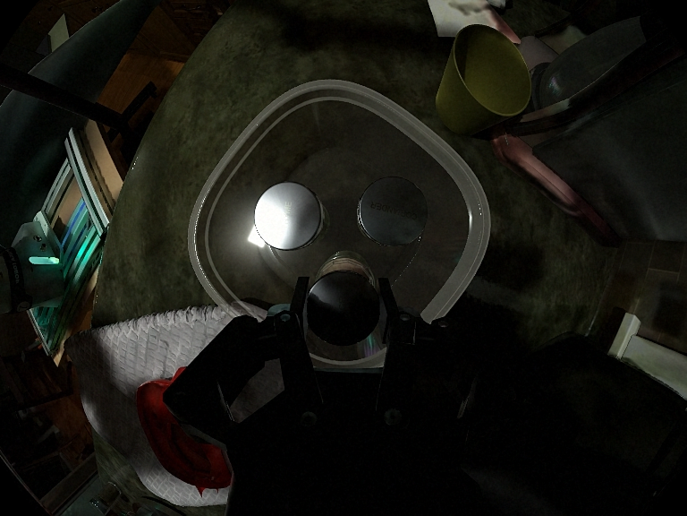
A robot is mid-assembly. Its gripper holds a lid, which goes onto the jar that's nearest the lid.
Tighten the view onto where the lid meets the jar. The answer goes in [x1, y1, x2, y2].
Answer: [280, 220, 420, 360]
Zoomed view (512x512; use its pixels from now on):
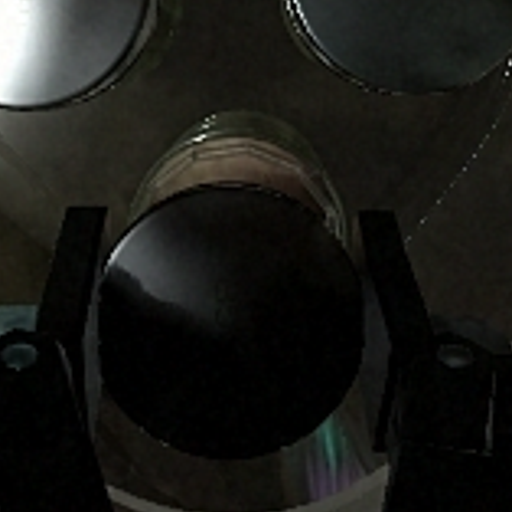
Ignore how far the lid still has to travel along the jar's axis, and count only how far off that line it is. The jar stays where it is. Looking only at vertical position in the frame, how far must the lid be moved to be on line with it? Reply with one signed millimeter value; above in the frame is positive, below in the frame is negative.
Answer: +9.0 mm
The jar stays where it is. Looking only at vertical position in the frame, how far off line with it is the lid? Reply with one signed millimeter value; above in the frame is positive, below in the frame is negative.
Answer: -9.0 mm
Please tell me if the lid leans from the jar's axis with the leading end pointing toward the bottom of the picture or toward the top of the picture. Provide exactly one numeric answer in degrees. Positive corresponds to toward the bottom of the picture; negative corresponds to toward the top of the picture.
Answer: 7
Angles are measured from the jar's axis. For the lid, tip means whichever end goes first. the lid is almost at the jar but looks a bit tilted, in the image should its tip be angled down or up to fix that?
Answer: its tip should be angled up.
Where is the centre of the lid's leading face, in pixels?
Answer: (229, 313)
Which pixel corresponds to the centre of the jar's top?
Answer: (234, 256)
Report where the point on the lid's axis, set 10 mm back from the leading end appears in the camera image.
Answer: (228, 322)
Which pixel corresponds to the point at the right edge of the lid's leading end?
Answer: (360, 313)
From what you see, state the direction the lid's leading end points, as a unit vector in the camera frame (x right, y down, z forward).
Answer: [0.01, 0.04, 1.00]
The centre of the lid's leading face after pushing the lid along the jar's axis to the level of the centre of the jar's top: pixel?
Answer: (229, 307)
